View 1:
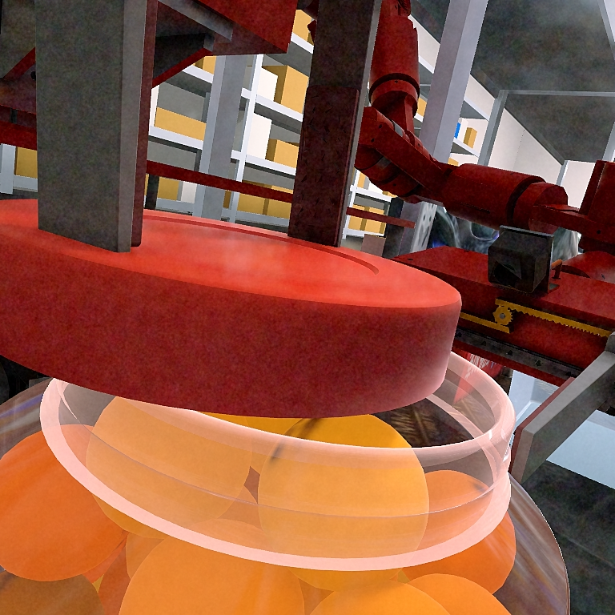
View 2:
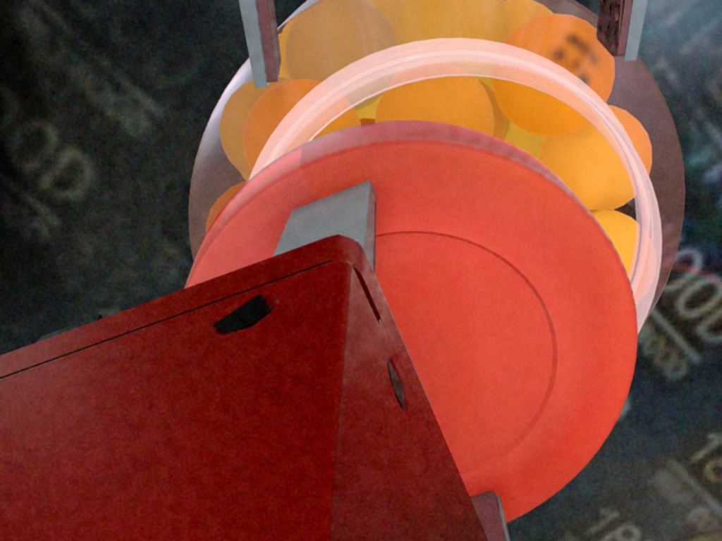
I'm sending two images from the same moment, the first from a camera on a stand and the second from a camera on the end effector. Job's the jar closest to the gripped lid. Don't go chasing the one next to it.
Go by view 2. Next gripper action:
Move the gripped lid 19.1 mm right and 11.7 mm toward the camera. Then push it straight on.
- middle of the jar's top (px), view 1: (298, 342)
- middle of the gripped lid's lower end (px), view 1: (226, 312)
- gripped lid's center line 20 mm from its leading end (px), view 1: (237, 245)
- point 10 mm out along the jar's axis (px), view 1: (305, 309)
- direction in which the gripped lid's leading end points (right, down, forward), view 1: [-0.19, 0.96, 0.22]
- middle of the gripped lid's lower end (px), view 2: (401, 334)
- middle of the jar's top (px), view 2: (453, 277)
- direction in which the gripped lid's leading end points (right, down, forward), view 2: [-0.03, -0.40, 0.92]
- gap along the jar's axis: 4.4 mm
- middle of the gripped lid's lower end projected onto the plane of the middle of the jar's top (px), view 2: (400, 327)
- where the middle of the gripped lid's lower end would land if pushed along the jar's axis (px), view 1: (223, 327)
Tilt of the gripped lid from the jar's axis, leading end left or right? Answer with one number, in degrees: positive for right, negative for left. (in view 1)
1
